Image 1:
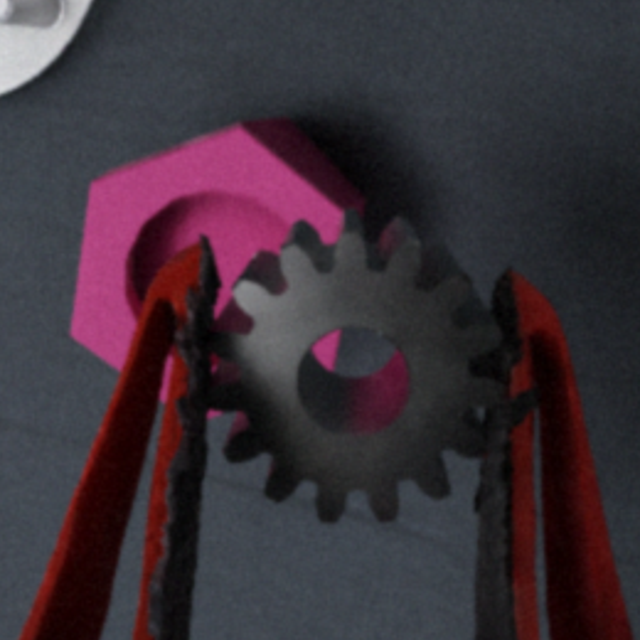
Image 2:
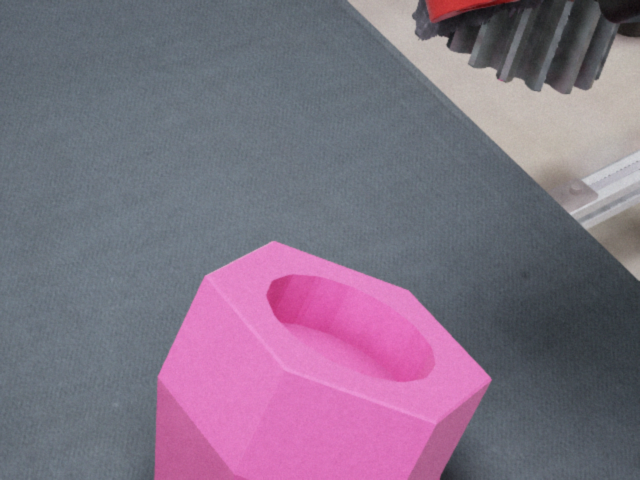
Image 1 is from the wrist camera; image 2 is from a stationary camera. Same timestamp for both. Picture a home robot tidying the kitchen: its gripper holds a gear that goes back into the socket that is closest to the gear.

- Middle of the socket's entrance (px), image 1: (217, 280)
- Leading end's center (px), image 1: (353, 333)
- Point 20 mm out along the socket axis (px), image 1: (216, 299)
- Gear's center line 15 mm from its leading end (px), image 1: (353, 359)
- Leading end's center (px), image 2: (517, 52)
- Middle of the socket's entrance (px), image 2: (351, 326)
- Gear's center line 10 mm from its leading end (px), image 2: (530, 17)
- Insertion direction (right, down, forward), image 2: [-0.40, 0.83, 0.38]
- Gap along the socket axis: 77.0 mm
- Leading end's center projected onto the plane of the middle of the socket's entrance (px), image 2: (389, 303)
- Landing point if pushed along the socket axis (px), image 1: (308, 247)

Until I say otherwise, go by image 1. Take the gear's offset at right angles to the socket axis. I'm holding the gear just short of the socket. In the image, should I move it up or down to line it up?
down

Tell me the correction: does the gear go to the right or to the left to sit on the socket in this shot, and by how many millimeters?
To the left, 23.7 millimeters

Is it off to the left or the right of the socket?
right

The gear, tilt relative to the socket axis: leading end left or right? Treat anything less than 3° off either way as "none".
Right

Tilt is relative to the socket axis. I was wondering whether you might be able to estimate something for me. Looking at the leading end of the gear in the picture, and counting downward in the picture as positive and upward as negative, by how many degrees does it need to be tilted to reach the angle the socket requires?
-2°

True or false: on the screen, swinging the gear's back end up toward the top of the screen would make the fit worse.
True

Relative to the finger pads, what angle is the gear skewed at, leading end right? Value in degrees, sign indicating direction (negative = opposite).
-1
